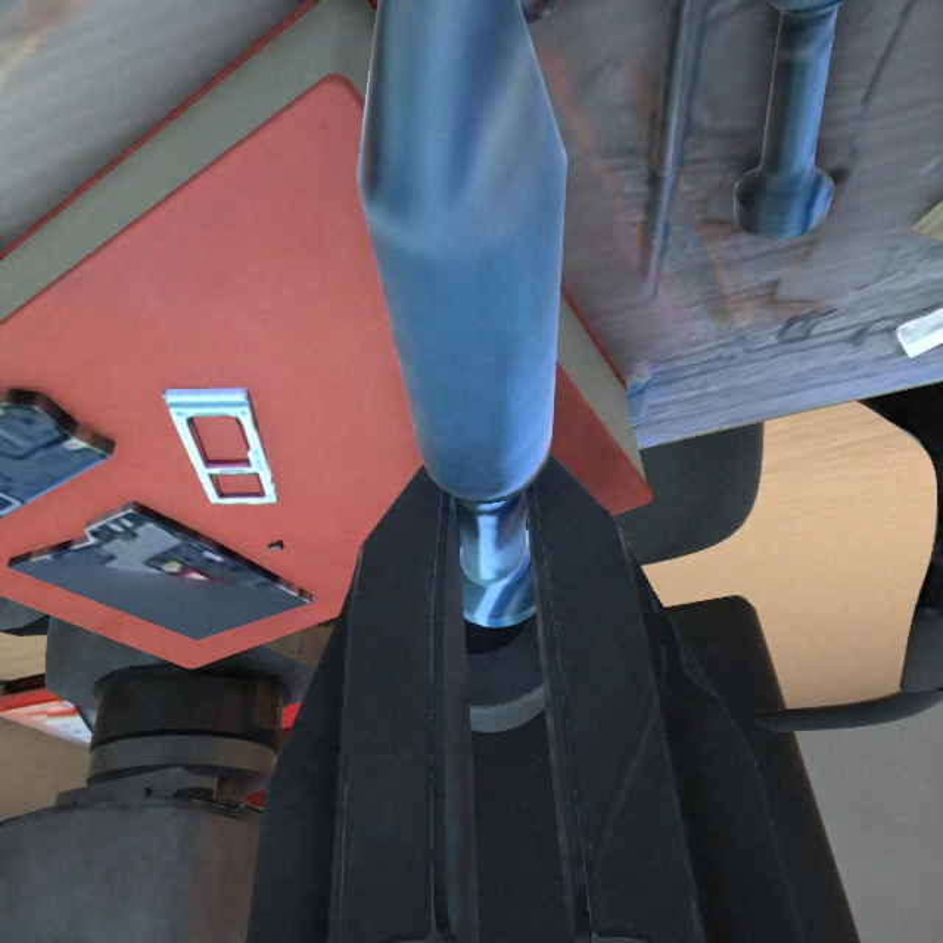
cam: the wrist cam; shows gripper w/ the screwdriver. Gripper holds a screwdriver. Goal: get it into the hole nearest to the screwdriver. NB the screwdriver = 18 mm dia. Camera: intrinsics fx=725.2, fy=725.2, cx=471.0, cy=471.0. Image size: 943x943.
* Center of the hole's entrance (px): (475, 594)
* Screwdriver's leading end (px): (496, 573)
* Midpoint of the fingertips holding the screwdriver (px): (487, 468)
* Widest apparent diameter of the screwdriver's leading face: 112 px
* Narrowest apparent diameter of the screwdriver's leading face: 104 px
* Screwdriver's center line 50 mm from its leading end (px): (486, 382)
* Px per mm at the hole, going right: 6.3
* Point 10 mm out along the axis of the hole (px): (471, 577)
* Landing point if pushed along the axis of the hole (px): (496, 577)
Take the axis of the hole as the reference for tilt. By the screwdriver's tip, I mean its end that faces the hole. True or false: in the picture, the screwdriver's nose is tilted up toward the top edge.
False
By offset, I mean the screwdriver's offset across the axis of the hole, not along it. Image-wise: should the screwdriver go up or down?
Down
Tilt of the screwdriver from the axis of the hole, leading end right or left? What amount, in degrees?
Left, 1°
